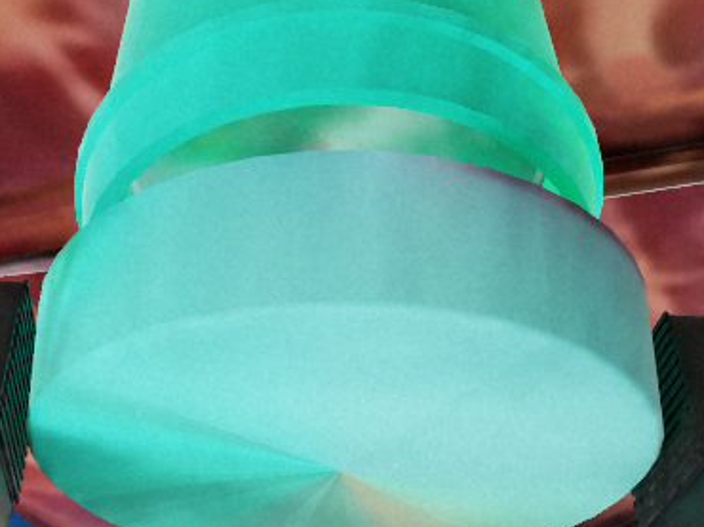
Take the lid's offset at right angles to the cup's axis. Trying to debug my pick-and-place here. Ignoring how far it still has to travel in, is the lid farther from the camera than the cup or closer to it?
Closer
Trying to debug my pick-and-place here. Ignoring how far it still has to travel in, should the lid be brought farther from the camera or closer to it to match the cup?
Farther
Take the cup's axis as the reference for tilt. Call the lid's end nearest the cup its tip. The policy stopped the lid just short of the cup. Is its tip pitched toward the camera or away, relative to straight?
Its tip is pitched toward the camera.
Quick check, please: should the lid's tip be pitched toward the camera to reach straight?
No
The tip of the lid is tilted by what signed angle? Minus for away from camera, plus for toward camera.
+6°
